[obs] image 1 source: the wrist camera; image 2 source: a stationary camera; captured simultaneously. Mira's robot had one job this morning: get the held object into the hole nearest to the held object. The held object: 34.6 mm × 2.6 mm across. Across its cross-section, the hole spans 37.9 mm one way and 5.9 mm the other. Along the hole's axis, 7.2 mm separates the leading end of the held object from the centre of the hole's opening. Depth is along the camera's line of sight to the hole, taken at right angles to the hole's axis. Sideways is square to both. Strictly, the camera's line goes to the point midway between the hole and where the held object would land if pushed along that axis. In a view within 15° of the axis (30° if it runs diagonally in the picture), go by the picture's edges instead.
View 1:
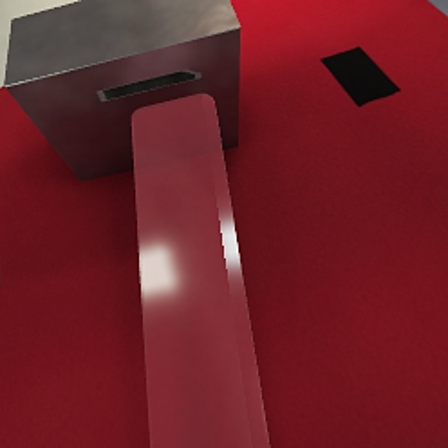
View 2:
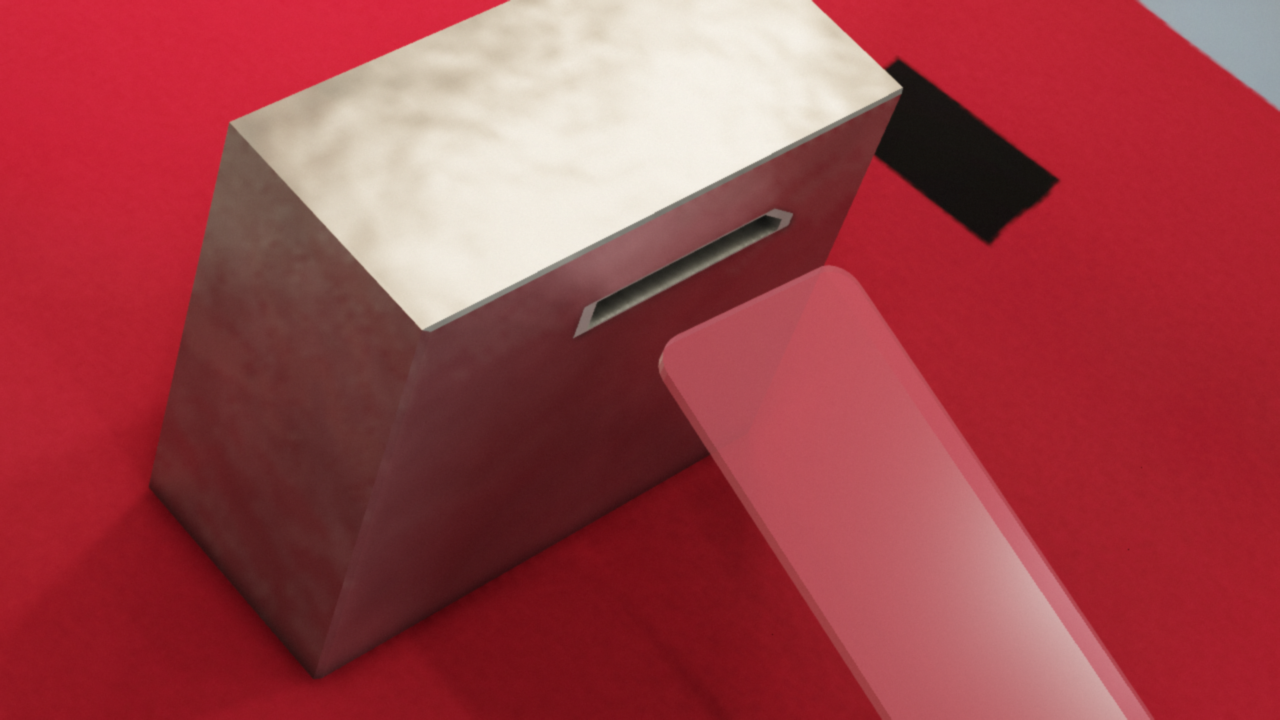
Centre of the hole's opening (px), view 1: (149, 84)
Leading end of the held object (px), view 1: (171, 102)
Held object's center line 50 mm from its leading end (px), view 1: (184, 224)
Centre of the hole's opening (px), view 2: (689, 264)
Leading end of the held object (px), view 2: (748, 304)
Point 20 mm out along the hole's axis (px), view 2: (784, 360)
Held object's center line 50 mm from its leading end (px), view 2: (939, 594)
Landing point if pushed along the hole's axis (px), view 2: (715, 270)
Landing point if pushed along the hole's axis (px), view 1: (168, 89)

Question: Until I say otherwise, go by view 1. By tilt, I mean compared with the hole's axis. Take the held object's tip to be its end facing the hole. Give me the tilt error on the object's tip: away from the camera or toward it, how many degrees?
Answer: Toward the camera, 10°

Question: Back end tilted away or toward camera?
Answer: away

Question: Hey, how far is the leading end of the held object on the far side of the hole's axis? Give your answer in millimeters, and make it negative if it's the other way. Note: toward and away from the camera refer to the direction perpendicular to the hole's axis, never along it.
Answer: 5

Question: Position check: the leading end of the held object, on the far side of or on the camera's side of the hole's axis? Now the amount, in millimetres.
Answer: Far side, 5 mm

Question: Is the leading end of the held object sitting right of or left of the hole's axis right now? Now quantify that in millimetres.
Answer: Right, 7 mm

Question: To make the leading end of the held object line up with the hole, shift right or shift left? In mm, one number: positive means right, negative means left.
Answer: -7

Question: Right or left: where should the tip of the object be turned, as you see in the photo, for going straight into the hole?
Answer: left

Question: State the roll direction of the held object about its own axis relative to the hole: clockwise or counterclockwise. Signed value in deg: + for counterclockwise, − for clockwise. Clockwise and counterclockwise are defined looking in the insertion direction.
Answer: 9

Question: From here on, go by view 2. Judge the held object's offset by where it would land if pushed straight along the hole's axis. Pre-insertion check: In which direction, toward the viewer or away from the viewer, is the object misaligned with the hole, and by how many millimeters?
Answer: Away from the viewer, 9 mm

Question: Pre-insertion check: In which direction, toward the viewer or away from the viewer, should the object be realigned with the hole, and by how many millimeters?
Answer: Toward the viewer, 9 mm
